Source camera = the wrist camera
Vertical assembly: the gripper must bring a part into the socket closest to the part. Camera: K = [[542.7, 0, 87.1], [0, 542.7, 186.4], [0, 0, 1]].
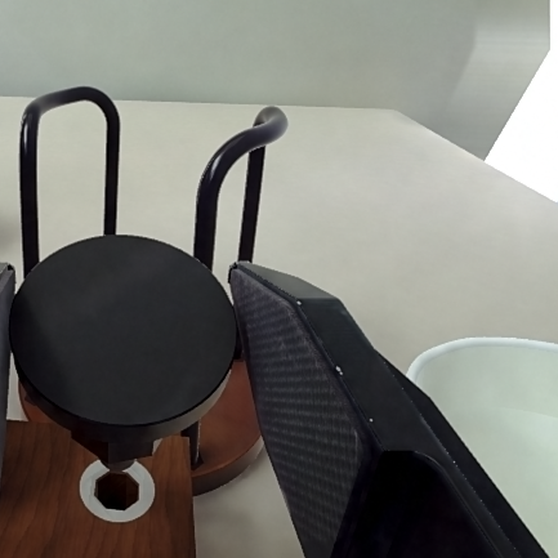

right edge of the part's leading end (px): [133, 457]
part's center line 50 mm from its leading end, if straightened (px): [121, 279]
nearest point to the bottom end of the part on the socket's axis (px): [118, 437]
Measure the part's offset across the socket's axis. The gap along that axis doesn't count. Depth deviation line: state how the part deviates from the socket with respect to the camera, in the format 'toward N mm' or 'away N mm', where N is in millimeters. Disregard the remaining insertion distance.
toward 6.1 mm
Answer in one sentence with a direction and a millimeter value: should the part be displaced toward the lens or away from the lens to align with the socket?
It should be displaced 6.1 mm away from the lens.
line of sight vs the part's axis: 23°
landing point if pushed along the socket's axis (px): [115, 507]
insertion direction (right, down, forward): [0.00, 0.93, 0.36]
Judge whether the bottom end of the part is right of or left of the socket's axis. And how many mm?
left, 0.2 mm
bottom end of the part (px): [116, 456]
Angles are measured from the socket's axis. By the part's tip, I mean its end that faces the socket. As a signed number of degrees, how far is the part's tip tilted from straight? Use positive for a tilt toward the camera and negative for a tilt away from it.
-20°
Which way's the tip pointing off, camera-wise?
Away from the camera.
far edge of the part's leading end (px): [117, 440]
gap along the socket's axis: 17.4 mm
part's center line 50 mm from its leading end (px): [121, 340]
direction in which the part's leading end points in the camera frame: [0.02, 0.76, 0.65]
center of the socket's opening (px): [117, 487]
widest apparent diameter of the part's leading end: 35 px
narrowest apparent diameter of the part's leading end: 33 px
